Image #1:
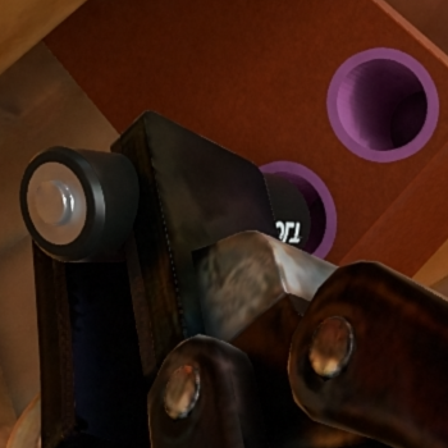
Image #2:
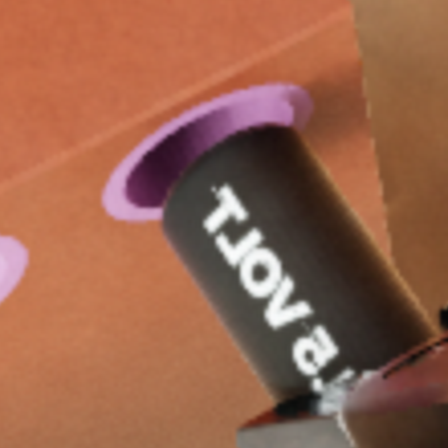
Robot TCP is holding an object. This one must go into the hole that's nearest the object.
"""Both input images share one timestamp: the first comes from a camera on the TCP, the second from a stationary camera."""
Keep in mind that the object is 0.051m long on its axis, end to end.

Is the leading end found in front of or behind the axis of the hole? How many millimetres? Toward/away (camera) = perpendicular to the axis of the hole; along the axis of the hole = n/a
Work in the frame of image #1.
0.2 mm behind
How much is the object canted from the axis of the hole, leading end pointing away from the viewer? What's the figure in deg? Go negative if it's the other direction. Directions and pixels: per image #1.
-1
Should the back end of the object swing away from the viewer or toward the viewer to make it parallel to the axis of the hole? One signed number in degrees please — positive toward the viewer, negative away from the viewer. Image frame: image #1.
1
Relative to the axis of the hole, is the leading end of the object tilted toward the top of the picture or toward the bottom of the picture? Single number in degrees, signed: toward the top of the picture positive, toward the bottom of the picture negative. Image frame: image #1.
7
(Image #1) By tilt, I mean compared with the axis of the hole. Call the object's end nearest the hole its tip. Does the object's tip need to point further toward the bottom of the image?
Yes
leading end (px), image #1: (276, 216)
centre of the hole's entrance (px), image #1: (284, 216)
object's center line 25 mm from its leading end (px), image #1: (177, 212)
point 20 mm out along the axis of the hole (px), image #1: (214, 198)
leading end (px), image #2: (224, 172)
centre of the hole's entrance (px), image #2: (209, 153)
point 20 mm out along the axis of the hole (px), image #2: (335, 386)
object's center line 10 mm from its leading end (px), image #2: (299, 278)
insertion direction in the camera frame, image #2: [-0.49, -0.79, 0.36]
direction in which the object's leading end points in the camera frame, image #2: [-0.58, -0.72, 0.37]
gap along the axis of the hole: 1.8 mm
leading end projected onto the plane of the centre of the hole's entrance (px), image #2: (213, 152)
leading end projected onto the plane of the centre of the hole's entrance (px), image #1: (282, 217)
